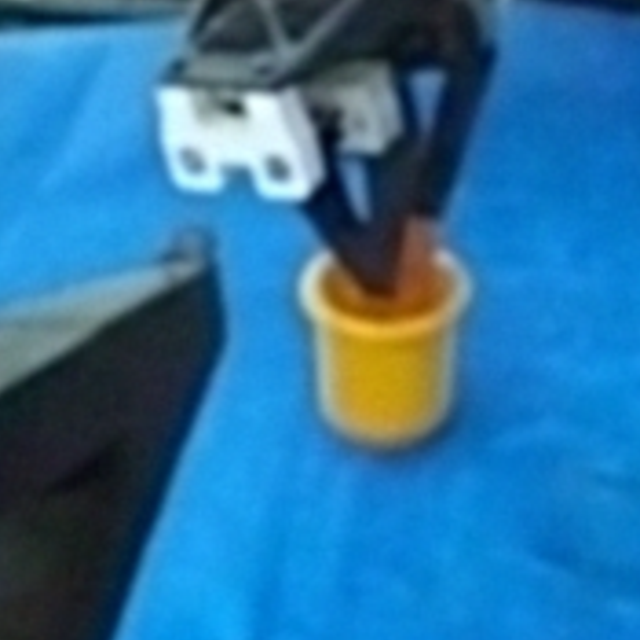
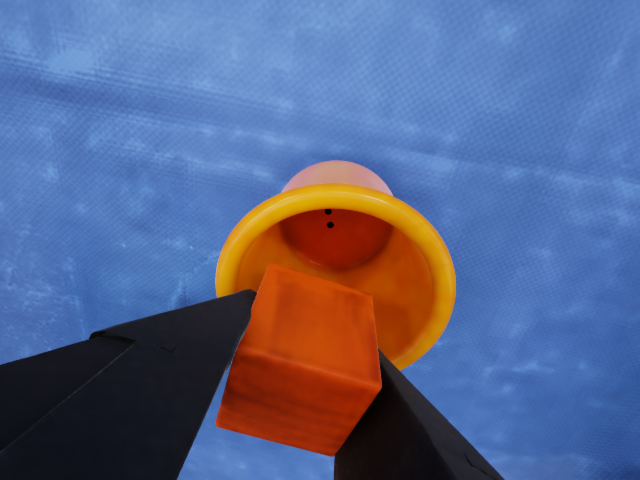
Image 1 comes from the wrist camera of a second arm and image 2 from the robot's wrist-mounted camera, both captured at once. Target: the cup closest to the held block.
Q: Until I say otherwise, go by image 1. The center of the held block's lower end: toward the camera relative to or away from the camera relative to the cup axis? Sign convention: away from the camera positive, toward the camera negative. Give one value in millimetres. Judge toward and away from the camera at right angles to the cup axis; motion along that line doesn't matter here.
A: -6.6
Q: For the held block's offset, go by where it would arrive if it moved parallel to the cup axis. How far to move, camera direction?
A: 6.6 mm away from the camera.
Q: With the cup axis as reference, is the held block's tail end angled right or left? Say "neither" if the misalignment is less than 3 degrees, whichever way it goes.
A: Right
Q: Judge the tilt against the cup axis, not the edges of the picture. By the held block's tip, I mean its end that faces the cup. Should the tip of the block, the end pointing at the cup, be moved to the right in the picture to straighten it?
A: Yes
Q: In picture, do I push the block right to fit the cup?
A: No
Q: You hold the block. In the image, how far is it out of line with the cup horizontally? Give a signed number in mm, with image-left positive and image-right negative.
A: -2.9 mm
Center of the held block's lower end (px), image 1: (394, 291)
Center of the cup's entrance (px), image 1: (386, 283)
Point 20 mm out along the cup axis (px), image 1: (385, 238)
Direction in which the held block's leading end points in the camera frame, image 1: [-0.12, 0.79, 0.60]
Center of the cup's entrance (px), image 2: (334, 303)
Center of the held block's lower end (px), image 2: (306, 314)
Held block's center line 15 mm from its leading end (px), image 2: (298, 363)
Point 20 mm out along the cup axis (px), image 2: (330, 367)
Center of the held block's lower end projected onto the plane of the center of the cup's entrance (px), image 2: (307, 311)
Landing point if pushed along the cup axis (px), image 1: (394, 294)
